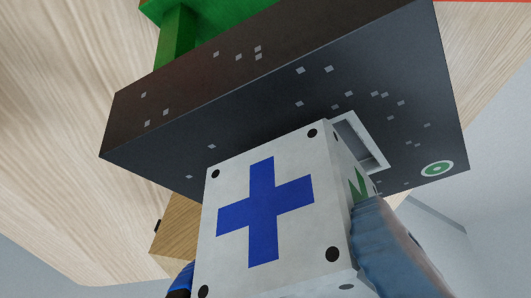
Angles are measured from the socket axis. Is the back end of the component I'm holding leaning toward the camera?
Yes.

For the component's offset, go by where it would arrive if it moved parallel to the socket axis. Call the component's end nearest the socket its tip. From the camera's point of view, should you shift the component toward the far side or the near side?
The far side

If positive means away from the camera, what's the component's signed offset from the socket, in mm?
-25.3 mm

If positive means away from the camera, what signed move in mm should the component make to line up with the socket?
+25.3 mm

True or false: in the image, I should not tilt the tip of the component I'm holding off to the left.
False

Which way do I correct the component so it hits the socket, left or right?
right
